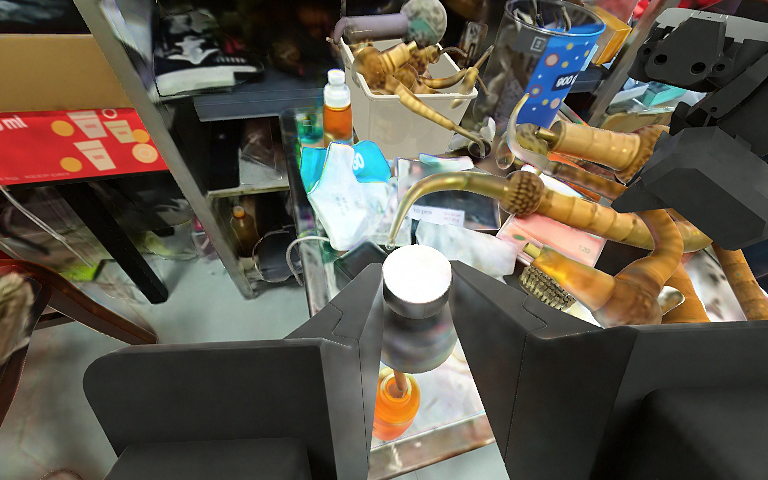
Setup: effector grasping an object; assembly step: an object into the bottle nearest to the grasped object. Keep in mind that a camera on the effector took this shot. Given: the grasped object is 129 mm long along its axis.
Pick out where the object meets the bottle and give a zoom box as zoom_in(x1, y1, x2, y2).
zoom_in(330, 350, 430, 450)
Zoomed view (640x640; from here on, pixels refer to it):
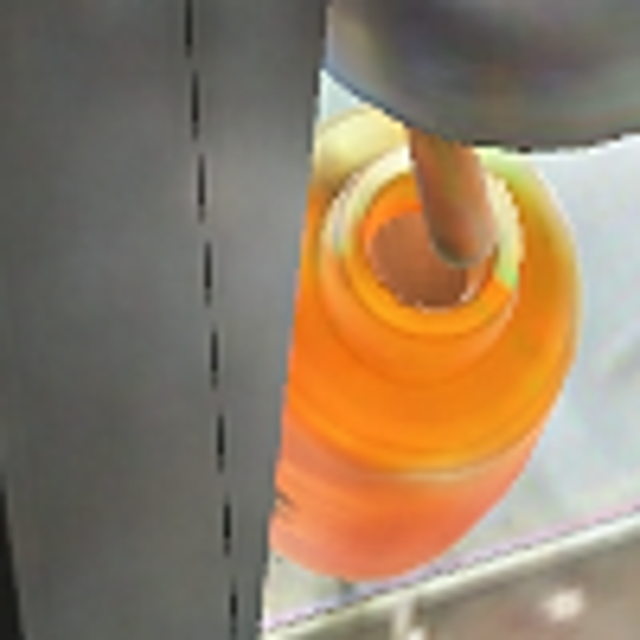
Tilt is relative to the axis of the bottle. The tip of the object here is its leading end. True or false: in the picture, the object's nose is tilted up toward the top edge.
False
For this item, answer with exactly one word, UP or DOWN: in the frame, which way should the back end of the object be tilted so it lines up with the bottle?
DOWN
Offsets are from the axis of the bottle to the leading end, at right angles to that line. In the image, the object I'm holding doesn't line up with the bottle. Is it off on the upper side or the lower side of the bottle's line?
lower
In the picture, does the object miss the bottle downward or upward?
It misses downward in the picture.
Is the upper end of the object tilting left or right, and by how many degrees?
Left, 6 degrees
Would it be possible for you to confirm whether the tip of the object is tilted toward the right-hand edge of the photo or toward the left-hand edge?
It is tilted toward the right-hand edge.
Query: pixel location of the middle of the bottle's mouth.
(430, 236)
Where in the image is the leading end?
(461, 233)
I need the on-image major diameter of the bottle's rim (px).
142
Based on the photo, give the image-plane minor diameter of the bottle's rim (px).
128
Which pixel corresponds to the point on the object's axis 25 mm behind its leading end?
(468, 151)
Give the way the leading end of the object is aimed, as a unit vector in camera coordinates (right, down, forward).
[0.02, 0.63, 0.77]
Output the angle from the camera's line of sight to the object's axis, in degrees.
15
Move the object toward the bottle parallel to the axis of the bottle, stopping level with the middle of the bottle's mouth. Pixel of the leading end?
(425, 303)
